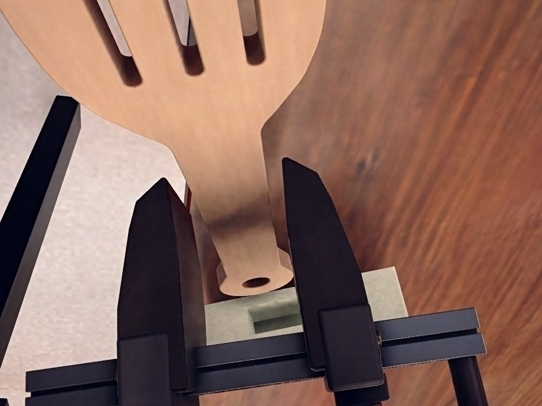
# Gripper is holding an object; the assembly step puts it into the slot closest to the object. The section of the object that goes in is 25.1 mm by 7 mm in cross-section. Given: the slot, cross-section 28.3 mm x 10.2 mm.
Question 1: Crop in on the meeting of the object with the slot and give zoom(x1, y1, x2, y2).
zoom(150, 160, 380, 390)
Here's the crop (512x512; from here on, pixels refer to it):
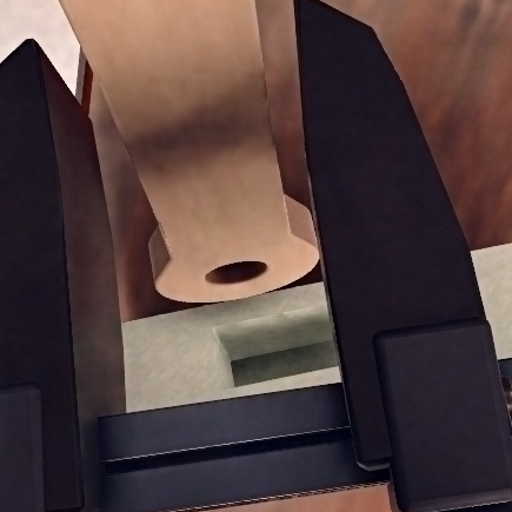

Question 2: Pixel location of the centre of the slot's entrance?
[302, 340]

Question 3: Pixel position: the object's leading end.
[241, 277]

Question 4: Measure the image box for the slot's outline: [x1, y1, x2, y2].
[210, 292, 394, 390]

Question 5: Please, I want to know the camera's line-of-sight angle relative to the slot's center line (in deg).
9 degrees

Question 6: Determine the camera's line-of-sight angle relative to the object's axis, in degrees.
19 degrees

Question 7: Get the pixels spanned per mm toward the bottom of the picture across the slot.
6.2

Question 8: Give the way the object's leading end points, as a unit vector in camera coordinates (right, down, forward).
[0.07, 0.45, 0.89]

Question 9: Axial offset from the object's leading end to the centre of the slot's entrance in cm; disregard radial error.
Hard to tell when looking along the axis: about 0 to 2 cm. A look from the side would help.

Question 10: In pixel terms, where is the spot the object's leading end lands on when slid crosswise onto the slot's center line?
[301, 335]

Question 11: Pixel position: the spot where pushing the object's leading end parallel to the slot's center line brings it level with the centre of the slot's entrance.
[243, 284]

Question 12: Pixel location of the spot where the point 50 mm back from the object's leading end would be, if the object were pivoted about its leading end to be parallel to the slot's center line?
[212, 194]

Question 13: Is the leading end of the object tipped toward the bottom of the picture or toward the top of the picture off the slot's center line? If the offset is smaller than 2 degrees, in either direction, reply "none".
down

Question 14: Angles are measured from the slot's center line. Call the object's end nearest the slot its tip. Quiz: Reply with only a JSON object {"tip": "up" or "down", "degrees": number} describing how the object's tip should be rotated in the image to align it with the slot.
{"tip": "up", "degrees": 6}

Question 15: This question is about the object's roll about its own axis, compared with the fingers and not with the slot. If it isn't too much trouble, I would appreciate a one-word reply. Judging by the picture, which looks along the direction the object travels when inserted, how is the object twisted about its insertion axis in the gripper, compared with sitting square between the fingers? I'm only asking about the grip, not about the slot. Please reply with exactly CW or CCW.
CCW

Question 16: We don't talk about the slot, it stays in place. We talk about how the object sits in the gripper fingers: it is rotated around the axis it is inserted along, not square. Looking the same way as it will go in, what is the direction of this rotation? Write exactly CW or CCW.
CCW

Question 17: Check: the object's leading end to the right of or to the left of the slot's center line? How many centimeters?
left, 0.9 cm

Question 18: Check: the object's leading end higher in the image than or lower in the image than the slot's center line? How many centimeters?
higher, 0.9 cm

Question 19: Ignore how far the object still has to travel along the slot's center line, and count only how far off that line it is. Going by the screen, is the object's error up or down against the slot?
The error is up on the screen.

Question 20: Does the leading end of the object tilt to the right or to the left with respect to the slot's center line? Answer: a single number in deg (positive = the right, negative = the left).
+1

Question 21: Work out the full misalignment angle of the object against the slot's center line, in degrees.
7 degrees
